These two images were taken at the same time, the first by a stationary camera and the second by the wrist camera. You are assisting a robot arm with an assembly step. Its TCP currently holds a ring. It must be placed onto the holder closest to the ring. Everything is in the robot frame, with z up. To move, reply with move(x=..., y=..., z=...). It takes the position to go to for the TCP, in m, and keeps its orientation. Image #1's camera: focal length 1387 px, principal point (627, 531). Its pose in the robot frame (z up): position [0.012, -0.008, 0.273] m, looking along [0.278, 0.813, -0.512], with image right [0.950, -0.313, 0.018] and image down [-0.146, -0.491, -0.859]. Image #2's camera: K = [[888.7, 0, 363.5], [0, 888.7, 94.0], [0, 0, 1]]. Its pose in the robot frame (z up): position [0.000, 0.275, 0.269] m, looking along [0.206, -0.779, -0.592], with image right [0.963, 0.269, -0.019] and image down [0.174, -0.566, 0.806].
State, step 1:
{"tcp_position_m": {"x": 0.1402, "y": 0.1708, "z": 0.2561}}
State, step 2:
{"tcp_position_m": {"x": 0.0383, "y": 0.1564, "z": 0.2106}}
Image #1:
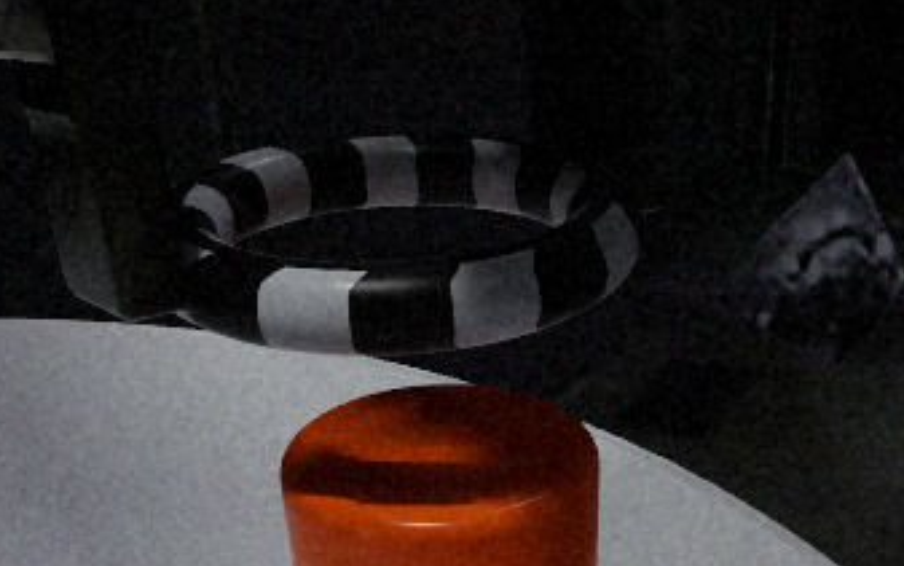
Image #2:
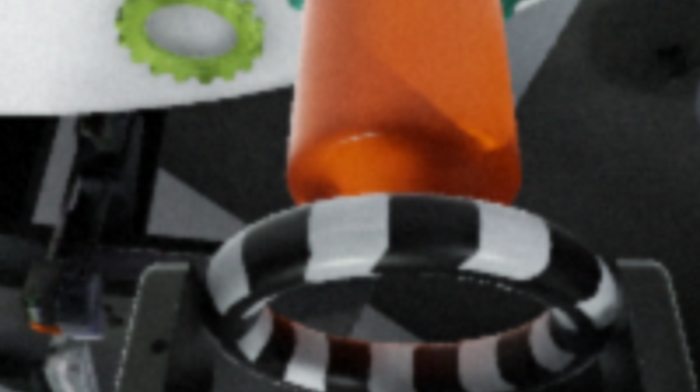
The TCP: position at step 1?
{"x": 0.1402, "y": 0.1708, "z": 0.2561}
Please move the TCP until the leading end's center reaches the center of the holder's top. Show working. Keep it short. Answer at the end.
Now at {"x": 0.0383, "y": 0.1564, "z": 0.2106}
Move by {"x": 0.0027, "y": -0.0087, "z": -0.0197}
x: 0.0383 + 0.0027 = 0.0410
y: 0.1564 - 0.0087 = 0.1477
z: 0.2106 - 0.0197 = 0.1909
Final answer: move(x=0.0410, y=0.1477, z=0.1909)
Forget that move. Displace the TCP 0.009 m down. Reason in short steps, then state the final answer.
Now at {"x": 0.0383, "y": 0.1564, "z": 0.2106}
Move by {"x": 0.0000, "y": 0.0000, "z": -0.0090}
x: 0.0383 + 0.0000 = 0.0383
y: 0.1564 + 0.0000 = 0.1564
z: 0.2106 - 0.0090 = 0.2016
Final answer: move(x=0.0383, y=0.1564, z=0.2016)
